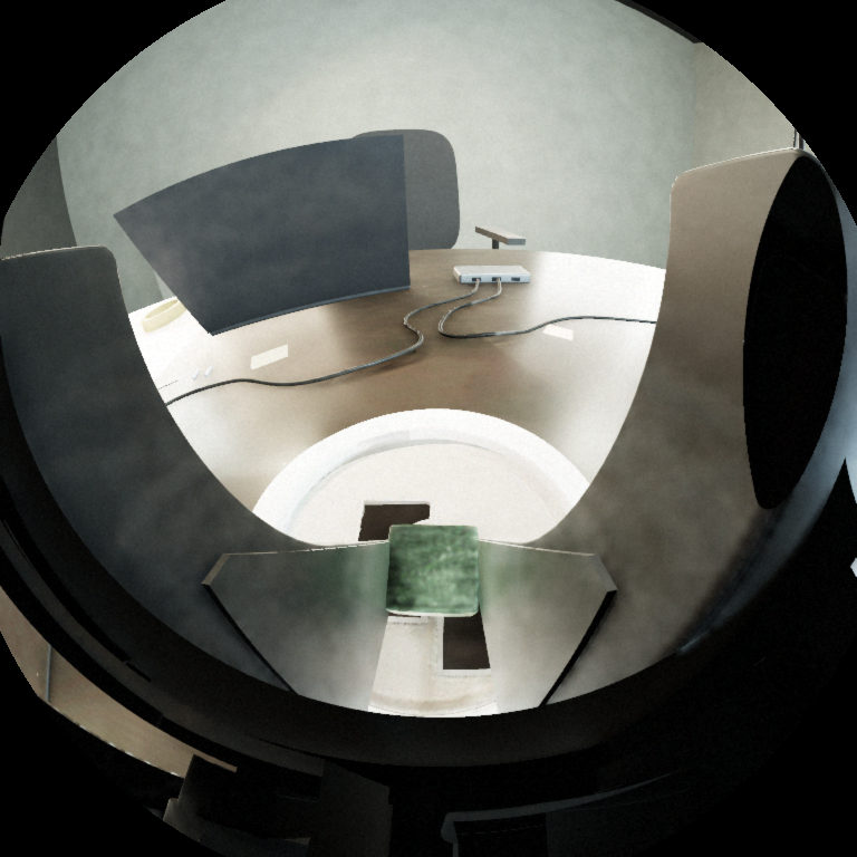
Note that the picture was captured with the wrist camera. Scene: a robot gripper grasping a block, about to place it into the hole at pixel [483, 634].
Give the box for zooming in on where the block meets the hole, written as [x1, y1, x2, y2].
[280, 440, 600, 760]
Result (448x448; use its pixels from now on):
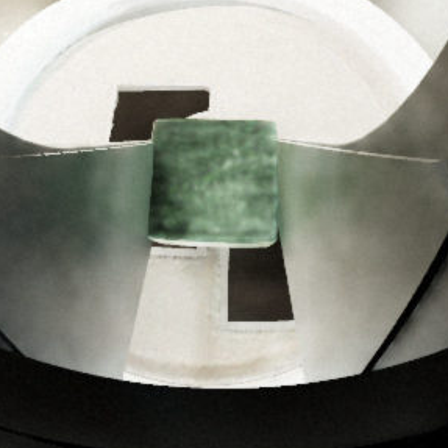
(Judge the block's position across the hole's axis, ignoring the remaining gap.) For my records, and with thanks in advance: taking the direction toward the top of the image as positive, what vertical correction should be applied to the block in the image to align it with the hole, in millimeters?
-21.4 mm
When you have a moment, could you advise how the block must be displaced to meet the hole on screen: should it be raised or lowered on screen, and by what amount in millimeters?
Lowered, 21.4 mm
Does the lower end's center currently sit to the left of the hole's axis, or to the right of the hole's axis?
Left
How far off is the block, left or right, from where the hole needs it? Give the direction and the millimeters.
18.7 mm left
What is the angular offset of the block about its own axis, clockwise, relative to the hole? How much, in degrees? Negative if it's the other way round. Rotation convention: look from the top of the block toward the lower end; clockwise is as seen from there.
3
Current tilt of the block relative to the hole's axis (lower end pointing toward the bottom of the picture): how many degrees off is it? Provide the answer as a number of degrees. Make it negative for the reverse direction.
-11
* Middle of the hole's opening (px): (284, 271)
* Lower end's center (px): (217, 197)
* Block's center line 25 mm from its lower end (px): (213, 181)
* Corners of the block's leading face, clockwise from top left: (168, 147), (269, 149), (269, 247), (161, 244)
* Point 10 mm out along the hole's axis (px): (288, 265)
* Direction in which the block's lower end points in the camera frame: [0.06, 0.57, 0.82]
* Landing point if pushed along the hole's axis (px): (217, 207)
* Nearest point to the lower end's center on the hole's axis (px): (288, 266)
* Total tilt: 11°
